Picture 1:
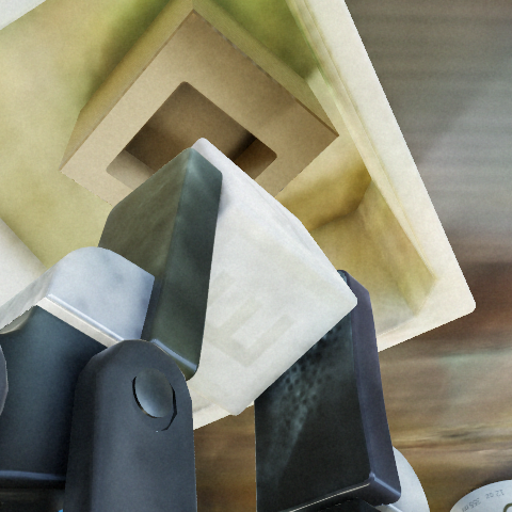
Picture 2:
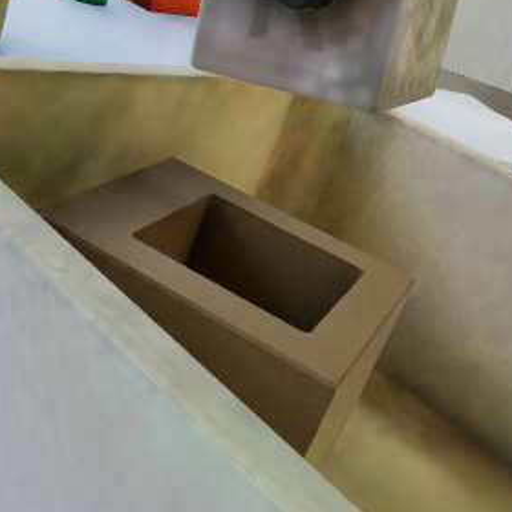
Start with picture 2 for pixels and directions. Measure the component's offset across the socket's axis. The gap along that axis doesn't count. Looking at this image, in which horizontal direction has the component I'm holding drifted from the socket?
To the left.
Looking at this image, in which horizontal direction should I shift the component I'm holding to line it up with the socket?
To the right.
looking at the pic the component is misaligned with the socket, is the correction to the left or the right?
to the right
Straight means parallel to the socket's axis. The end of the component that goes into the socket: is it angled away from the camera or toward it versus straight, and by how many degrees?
Toward the camera, 3.8°
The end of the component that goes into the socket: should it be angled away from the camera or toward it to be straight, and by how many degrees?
Away from the camera, 3.8°
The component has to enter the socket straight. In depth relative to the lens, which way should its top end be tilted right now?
Toward the lens
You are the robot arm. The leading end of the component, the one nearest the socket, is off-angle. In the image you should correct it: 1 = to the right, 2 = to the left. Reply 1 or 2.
2
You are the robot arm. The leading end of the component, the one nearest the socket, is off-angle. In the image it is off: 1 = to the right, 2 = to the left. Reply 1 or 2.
1
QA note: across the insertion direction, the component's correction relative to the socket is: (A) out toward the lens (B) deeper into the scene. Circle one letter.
A
